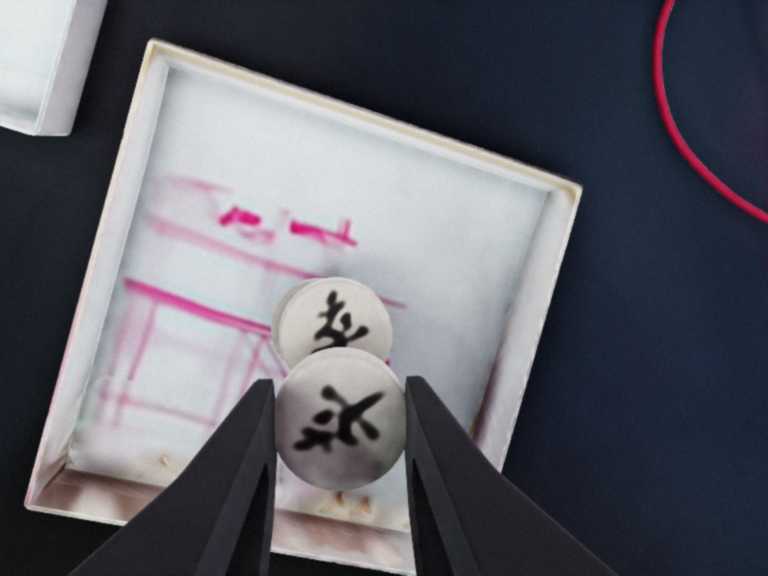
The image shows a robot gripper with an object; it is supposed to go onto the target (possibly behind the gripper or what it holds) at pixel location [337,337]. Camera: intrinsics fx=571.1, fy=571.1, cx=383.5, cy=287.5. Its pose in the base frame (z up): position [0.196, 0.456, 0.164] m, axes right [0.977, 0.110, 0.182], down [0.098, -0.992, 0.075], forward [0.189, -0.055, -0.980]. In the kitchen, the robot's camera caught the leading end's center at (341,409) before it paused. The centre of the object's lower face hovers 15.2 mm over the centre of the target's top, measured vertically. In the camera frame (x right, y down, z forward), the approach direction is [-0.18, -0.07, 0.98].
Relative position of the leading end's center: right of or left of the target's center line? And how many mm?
0.8 mm left
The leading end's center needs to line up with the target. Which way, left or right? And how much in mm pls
0.8 mm right
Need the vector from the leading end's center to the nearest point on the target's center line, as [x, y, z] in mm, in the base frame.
[-0.6, 12.5, 0.0]
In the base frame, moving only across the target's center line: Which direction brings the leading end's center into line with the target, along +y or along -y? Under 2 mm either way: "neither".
+y
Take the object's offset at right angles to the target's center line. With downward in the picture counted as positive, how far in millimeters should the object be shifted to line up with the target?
-12.5 mm
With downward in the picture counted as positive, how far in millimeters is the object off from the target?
+12.5 mm
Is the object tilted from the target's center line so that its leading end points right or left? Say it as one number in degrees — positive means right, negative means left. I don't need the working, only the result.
7
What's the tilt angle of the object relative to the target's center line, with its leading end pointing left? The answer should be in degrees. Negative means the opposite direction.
-7
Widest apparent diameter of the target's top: 115 px
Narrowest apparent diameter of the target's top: 110 px
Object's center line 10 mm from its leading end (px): (341,423)
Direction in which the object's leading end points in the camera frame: [-0.07, -0.07, 1.00]
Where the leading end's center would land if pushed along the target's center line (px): (334,390)
